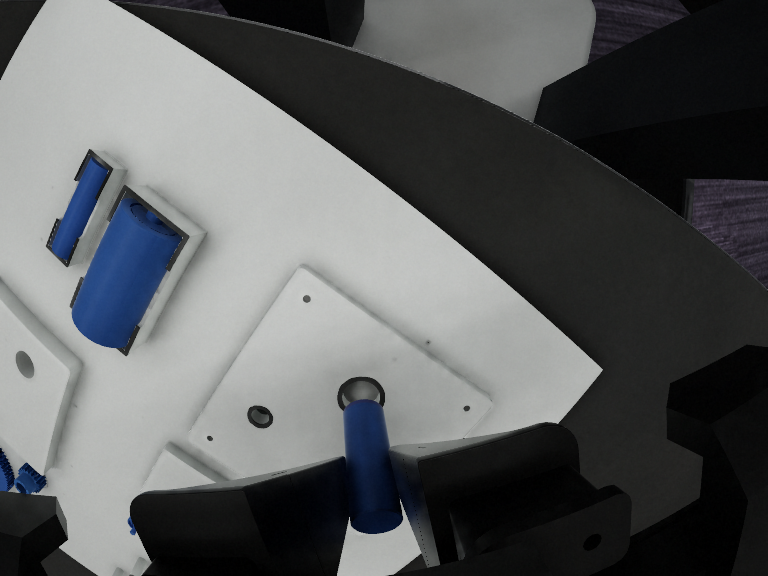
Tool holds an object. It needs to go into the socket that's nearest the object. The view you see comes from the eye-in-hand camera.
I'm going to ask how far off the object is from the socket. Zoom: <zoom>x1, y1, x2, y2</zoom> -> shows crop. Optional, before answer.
<zoom>270, 270, 560, 560</zoom>
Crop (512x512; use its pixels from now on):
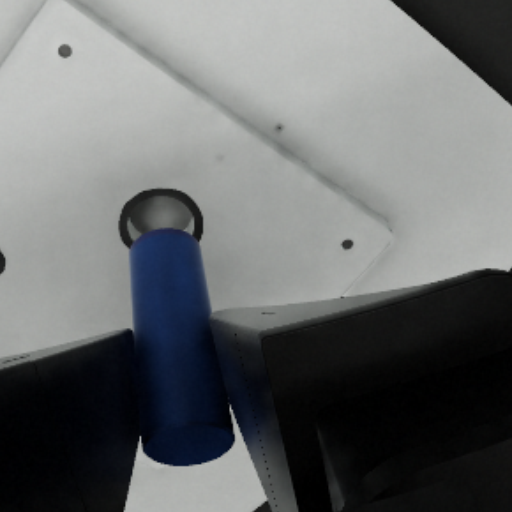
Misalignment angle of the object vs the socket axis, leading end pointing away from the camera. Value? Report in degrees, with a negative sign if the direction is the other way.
-13.9
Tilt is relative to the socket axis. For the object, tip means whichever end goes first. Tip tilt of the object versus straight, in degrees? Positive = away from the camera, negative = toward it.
-13.9°
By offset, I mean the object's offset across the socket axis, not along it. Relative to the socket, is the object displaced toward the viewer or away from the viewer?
Toward the viewer
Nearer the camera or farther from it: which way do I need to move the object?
Farther from it.
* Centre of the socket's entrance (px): (161, 225)
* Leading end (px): (164, 252)
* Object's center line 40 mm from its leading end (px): (183, 402)
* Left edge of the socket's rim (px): (127, 226)
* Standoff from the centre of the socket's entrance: 2.41 cm
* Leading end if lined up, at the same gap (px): (162, 275)
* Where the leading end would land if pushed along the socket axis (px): (163, 204)
